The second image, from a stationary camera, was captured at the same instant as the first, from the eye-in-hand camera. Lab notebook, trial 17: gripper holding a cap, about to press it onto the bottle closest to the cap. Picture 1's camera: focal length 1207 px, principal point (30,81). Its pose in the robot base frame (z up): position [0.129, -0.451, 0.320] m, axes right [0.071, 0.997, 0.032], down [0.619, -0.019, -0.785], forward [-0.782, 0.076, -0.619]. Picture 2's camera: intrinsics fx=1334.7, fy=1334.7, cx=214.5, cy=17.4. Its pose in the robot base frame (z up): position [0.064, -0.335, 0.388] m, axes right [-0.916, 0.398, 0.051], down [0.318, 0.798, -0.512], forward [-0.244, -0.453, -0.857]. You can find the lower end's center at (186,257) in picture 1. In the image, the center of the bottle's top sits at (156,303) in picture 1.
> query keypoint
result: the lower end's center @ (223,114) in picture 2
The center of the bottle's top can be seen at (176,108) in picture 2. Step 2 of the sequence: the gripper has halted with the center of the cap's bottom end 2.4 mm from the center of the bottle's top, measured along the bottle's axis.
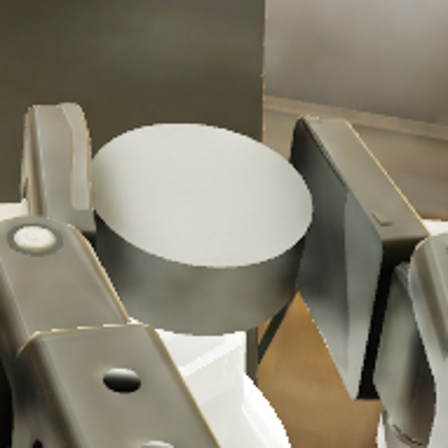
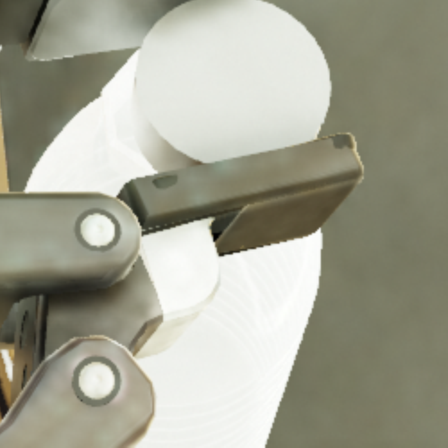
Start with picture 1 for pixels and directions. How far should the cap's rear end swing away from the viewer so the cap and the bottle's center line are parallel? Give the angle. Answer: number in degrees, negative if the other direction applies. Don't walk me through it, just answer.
-4
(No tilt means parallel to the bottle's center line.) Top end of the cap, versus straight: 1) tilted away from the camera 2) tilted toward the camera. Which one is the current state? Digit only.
1
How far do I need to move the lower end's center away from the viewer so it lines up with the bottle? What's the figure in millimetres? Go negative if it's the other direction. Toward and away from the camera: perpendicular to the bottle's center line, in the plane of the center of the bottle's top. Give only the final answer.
-7.0
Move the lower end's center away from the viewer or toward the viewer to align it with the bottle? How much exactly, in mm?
7.0 mm toward
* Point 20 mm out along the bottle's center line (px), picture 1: (172,195)
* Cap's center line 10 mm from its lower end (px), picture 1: (196,201)
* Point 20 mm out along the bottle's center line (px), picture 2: (180,46)
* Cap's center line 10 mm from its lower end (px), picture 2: (232,84)
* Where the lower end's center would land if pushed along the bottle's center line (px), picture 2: (222,120)
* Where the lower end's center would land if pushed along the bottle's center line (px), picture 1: (184,269)
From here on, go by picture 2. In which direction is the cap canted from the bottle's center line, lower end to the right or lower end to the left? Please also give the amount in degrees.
4° left
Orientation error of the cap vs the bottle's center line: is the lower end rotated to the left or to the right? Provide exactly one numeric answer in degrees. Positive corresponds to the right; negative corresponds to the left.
-4
